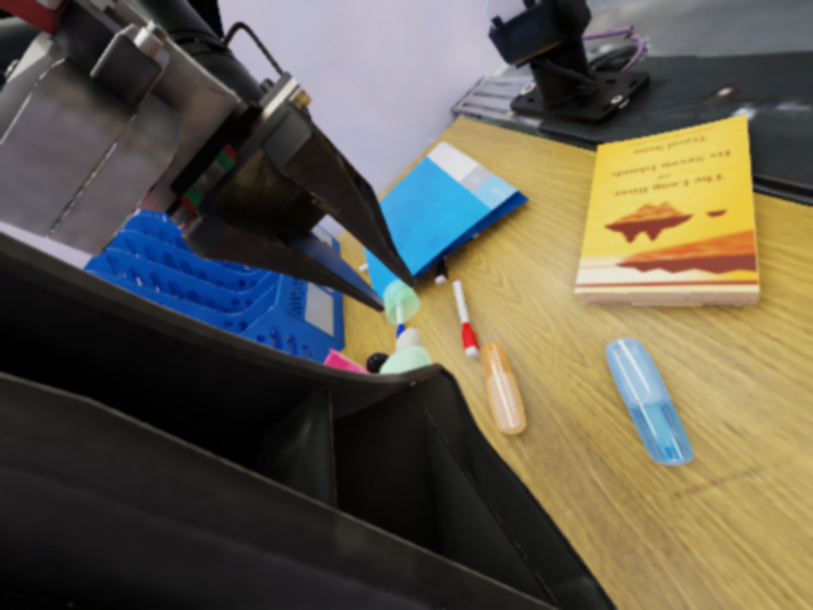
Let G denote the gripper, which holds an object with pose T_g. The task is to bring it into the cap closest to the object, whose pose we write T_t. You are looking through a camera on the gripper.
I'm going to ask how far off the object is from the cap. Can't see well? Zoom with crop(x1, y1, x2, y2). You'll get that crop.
crop(310, 230, 470, 390)
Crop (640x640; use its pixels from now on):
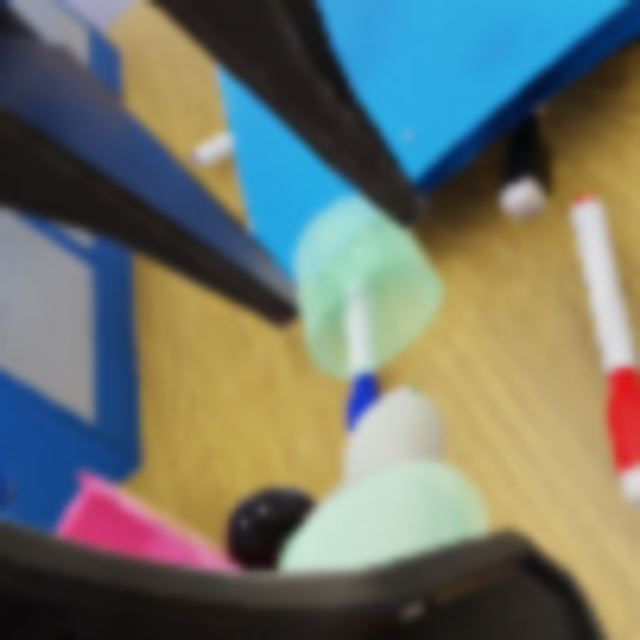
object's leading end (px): (403, 393)
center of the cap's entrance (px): (376, 321)
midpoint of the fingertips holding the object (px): (347, 592)
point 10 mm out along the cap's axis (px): (387, 350)
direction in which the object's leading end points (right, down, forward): [0.08, -0.41, 0.91]
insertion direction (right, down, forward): [-0.19, -0.45, 0.87]
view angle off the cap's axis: 30 degrees
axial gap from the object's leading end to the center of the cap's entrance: 36 mm
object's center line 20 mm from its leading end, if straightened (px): (437, 479)
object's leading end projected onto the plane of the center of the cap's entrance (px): (358, 276)

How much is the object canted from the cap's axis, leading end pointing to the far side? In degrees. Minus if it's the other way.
+8

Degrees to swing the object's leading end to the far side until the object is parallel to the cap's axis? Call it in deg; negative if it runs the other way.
-8

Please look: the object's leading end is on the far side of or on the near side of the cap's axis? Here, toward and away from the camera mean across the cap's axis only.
near side

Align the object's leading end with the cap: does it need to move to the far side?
yes

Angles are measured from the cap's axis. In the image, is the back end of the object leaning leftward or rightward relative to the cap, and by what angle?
Leftward, 14°
